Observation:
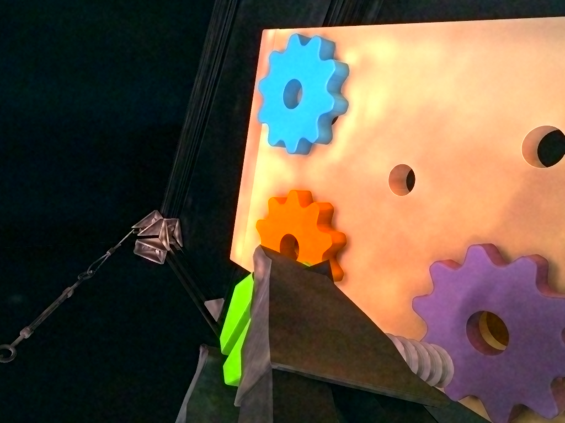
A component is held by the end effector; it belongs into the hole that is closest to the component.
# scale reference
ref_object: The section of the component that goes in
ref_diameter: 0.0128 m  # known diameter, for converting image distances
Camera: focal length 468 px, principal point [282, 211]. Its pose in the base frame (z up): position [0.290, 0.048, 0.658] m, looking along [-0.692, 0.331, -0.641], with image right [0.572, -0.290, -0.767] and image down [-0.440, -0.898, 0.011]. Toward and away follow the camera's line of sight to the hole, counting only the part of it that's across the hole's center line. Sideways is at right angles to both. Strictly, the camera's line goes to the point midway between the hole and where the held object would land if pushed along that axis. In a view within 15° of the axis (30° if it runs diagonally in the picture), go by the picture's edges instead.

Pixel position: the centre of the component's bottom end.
[441, 367]
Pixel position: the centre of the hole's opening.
[486, 333]
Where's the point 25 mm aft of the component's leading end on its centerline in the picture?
[366, 351]
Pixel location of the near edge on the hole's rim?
[505, 325]
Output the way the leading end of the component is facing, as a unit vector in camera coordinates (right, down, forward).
[0.88, 0.29, 0.38]
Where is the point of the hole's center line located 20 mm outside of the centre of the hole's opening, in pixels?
[451, 346]
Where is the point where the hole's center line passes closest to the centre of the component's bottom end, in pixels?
[443, 348]
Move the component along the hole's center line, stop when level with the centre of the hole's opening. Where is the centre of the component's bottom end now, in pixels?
[484, 349]
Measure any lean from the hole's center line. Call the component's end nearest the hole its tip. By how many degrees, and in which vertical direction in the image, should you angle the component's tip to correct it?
23° up
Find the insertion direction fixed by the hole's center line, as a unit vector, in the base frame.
[0.00, 0.00, -1.00]
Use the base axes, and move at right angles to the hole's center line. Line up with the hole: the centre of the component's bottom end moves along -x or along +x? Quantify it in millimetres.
2.8 mm +x
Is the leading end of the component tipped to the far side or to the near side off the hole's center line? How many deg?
5 degrees to the near side
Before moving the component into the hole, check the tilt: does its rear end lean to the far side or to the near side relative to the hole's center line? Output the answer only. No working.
far side
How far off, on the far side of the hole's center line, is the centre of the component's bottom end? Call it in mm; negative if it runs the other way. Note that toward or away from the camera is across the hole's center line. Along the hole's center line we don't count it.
3.2
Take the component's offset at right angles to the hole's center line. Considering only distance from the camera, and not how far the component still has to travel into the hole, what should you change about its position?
Move it closer to the camera
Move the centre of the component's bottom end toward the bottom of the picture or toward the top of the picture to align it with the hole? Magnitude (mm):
4.1 mm up
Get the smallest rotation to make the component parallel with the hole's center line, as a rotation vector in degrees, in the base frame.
[23, 7, 0]
